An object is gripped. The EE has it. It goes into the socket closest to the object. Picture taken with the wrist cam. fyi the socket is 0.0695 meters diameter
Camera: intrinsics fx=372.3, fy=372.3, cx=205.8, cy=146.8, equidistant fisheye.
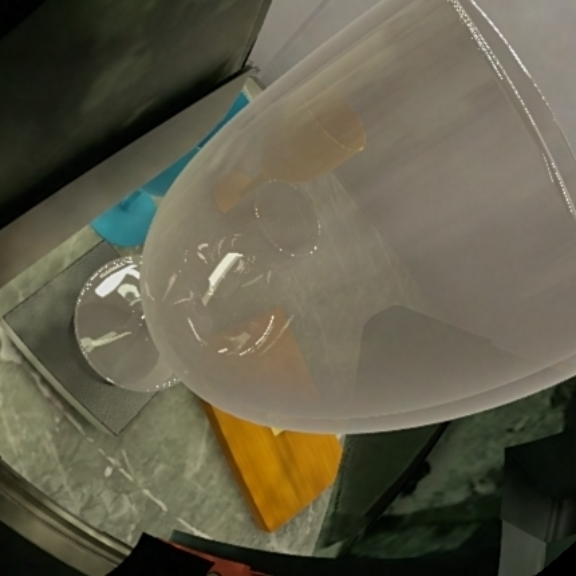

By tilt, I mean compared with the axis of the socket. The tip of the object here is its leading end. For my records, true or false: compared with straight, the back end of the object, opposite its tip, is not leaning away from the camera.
True

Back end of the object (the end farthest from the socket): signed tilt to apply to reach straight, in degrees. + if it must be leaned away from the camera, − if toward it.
4°

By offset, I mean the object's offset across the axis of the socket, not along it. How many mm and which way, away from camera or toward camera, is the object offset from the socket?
14.1 mm toward the camera.

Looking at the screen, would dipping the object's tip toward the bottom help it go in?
Yes
